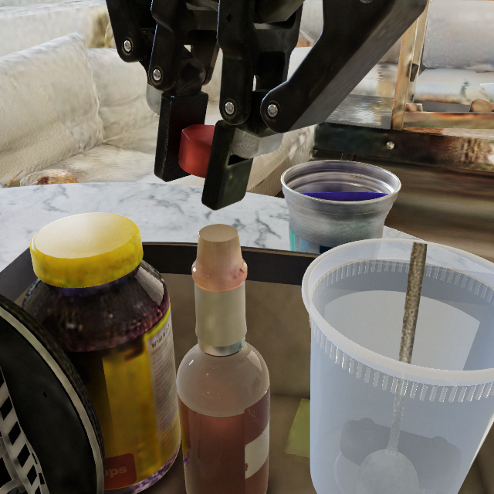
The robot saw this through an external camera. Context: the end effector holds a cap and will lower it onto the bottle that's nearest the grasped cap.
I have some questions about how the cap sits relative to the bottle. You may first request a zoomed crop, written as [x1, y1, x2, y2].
[140, 110, 300, 270]
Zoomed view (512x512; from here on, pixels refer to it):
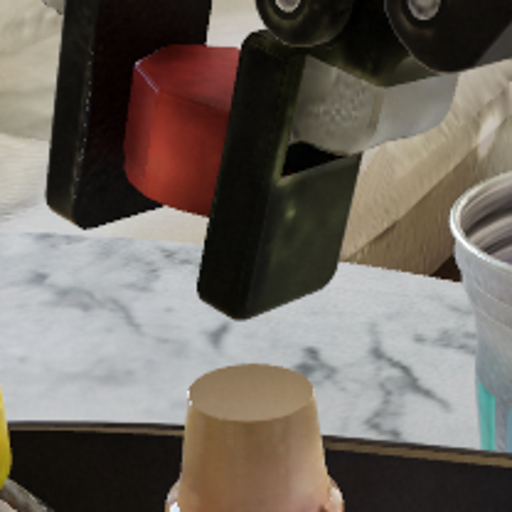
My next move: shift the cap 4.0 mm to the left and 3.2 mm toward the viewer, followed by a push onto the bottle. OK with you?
Not yet. That move goes the wrong way. Swing the cap's top 11 degrees to the left and 4 degrees away from the viewer, pivoting on its leading end. Move the cap 4.0 mm to the right and 3.2 mm toward the viewer. Then push it straight on.
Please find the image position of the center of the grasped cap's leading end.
[214, 180]
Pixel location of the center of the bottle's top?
[250, 391]
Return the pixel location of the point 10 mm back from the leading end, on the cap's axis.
[226, 110]
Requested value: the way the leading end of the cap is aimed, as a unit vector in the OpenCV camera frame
[-0.19, 0.83, 0.52]
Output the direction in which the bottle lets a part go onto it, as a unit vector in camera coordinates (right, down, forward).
[0.00, 0.88, 0.48]
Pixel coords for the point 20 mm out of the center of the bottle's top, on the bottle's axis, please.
[247, 260]
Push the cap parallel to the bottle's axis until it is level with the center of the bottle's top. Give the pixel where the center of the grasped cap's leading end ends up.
[222, 381]
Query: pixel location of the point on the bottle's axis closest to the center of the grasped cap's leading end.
[244, 187]
